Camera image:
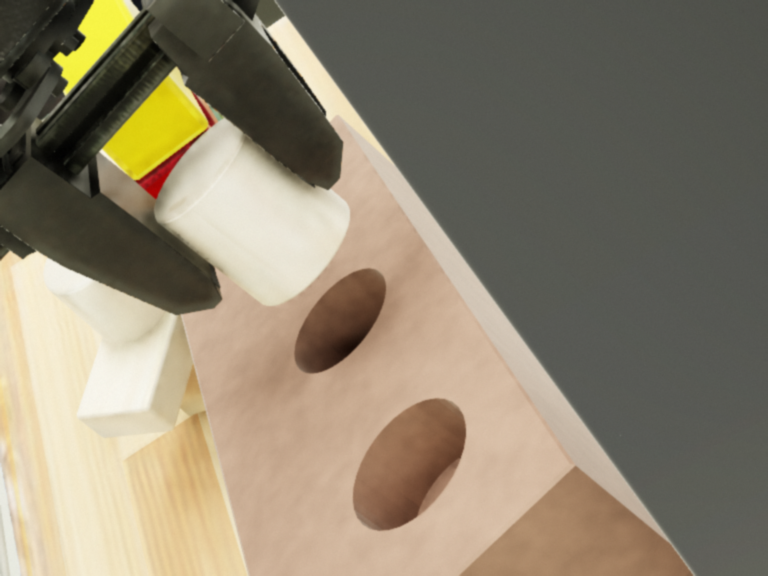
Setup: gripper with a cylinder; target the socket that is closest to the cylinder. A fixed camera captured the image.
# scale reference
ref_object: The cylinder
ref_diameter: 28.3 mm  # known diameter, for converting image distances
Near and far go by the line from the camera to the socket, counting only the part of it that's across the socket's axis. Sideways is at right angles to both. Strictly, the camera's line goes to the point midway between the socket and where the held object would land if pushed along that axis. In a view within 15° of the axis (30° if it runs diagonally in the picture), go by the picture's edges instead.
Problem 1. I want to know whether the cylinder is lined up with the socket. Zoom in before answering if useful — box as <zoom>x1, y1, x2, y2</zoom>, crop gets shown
<zoom>130, 80, 540, 490</zoom>
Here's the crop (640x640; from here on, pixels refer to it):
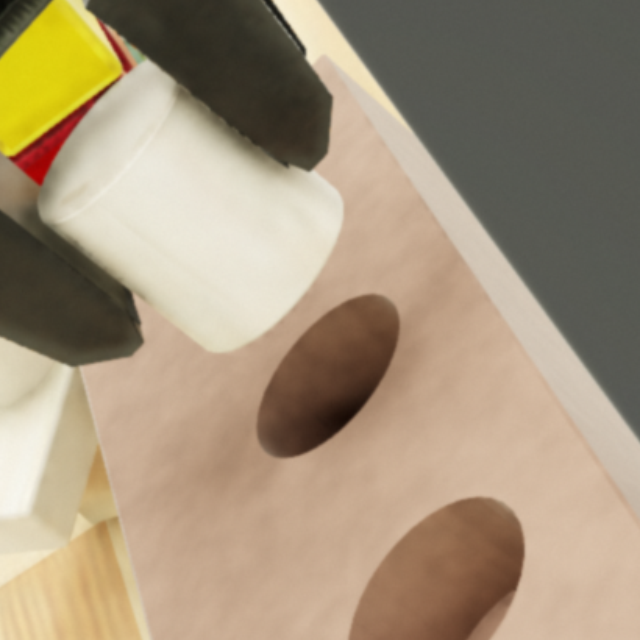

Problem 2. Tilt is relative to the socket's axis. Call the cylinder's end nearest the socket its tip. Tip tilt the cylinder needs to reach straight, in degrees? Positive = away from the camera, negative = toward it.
+2°

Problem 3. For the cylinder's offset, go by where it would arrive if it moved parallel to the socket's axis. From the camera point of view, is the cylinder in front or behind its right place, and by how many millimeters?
In front, 13.2 mm

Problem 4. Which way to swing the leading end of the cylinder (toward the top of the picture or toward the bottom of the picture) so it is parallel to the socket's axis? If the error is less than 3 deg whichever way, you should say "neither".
neither
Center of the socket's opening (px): [326, 374]
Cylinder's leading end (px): [271, 270]
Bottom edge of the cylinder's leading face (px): [206, 350]
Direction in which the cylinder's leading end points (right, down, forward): [0.69, 0.57, 0.45]
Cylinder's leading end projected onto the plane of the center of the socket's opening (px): [389, 366]
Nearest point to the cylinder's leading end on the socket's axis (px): [211, 282]
